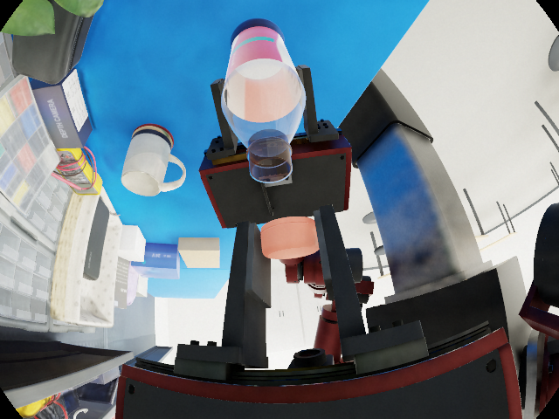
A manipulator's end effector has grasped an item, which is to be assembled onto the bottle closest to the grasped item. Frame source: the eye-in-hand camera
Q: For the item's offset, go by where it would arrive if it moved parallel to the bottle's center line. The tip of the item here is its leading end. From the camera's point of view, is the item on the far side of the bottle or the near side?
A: The far side
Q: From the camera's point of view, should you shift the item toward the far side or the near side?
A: The near side
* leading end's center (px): (288, 226)
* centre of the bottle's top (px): (271, 170)
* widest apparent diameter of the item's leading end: 56 px
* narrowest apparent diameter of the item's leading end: 18 px
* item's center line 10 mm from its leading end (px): (290, 244)
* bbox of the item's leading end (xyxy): [260, 215, 315, 235]
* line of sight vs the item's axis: 71°
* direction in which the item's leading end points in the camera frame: [-0.11, -0.91, 0.40]
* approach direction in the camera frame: [-0.11, -0.88, 0.46]
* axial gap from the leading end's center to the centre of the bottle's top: 34.5 mm
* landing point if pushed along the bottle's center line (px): (280, 173)
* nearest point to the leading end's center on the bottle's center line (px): (277, 224)
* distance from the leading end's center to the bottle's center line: 6.9 mm
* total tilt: 4°
